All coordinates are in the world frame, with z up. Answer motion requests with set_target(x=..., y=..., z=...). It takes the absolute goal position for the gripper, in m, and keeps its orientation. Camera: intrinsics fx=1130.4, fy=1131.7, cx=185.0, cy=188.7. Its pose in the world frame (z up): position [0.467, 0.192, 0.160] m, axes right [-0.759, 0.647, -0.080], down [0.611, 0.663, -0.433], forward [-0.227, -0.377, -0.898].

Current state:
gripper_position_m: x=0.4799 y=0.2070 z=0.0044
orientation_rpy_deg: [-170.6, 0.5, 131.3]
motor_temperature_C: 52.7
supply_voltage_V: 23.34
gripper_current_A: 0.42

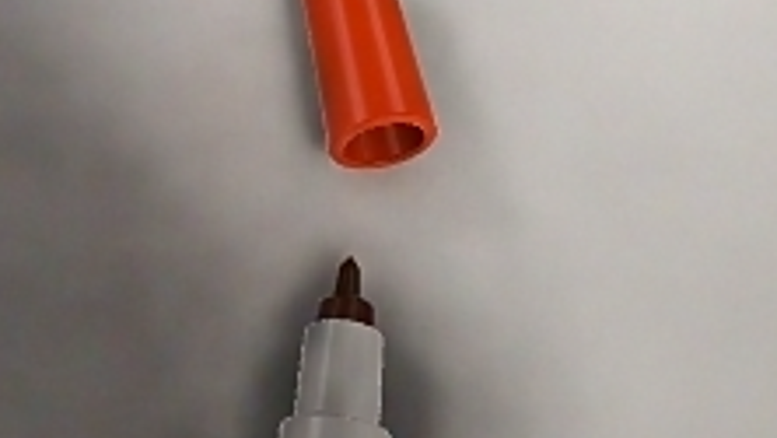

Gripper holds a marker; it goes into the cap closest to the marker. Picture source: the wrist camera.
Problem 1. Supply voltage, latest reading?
23.34 V
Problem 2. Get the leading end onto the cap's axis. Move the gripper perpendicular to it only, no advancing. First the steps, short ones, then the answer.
Now at x=0.4799 y=0.2070 z=0.0044
Move by x=-0.0067 y=0.0043 z=0.0030
x: 0.4799 - 0.0067 = 0.4732
y: 0.2070 + 0.0043 = 0.2113
z: 0.0044 + 0.0030 = 0.0074
Answer: set_target(x=0.4732, y=0.2113, z=0.0074)
